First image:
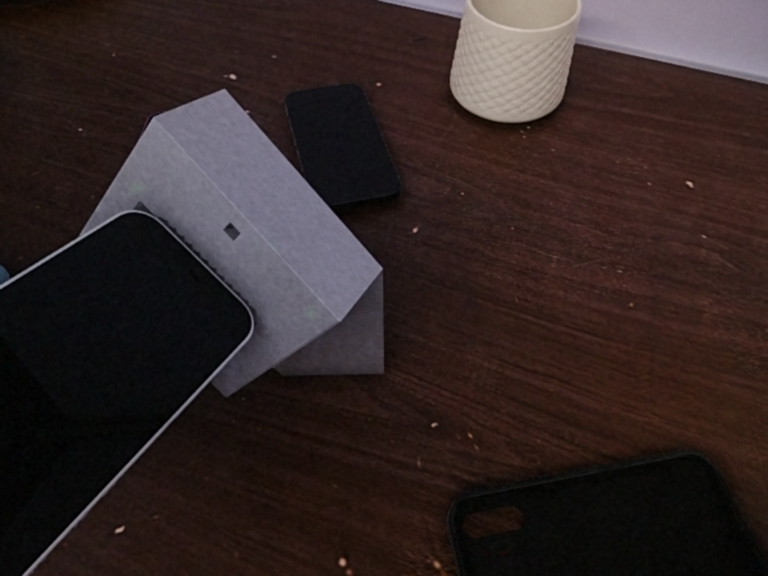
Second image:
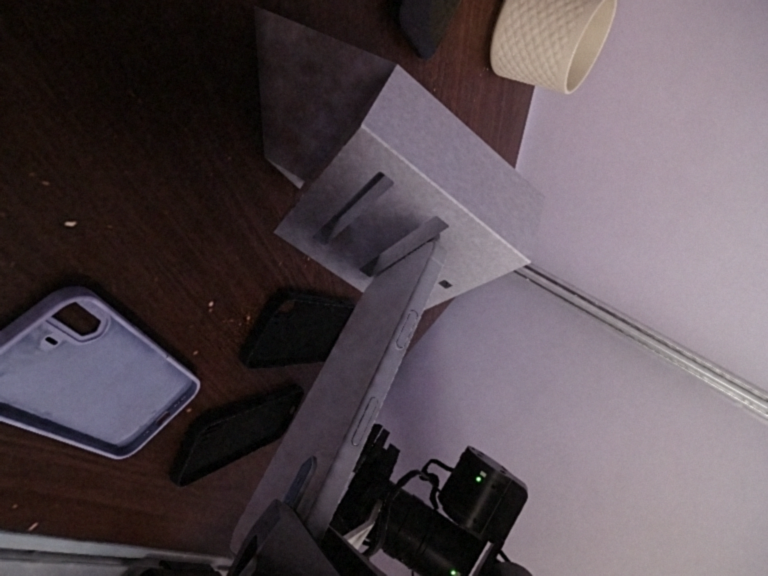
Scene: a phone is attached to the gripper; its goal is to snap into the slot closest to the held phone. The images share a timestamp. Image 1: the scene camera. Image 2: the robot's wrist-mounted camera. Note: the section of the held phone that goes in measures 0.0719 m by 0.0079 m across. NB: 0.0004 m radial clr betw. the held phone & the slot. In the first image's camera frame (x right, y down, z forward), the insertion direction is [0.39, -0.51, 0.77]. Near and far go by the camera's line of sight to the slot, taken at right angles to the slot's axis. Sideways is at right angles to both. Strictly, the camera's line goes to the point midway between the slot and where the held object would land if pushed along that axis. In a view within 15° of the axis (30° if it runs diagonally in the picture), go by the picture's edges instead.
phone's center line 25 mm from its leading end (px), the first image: (160, 299)
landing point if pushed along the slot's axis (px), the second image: (408, 259)
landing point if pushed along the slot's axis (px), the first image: (205, 263)
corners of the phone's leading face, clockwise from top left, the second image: (374, 277), (433, 237), (445, 247), (384, 285)
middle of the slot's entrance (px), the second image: (398, 250)
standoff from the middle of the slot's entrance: 3 mm
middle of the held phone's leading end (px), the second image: (406, 263)
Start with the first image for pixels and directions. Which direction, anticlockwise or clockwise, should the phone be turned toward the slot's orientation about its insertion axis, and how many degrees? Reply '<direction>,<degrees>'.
clockwise,1.9
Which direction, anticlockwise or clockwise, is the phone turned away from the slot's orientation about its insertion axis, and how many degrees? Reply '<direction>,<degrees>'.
anticlockwise,1.9
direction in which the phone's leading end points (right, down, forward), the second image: [0.39, -0.76, 0.52]
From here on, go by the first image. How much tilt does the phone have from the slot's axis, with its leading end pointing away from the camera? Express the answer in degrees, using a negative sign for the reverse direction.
-3.3
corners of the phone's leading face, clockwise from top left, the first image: (153, 211), (254, 310), (246, 317), (147, 221)
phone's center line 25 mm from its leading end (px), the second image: (388, 300)
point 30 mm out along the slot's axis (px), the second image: (379, 296)
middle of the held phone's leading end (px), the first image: (201, 266)
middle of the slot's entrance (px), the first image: (196, 268)
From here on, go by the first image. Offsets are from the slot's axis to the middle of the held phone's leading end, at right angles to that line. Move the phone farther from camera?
Yes
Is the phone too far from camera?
No
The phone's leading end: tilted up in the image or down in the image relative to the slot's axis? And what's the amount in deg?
1.6° up
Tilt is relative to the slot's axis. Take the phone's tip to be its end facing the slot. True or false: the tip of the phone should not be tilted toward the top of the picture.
True
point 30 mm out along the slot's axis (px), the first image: (147, 305)
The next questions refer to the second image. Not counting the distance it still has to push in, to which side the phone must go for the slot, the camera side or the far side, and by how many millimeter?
To the camera side, 4 mm.
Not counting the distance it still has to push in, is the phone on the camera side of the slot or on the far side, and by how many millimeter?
On the far side, 4 mm.
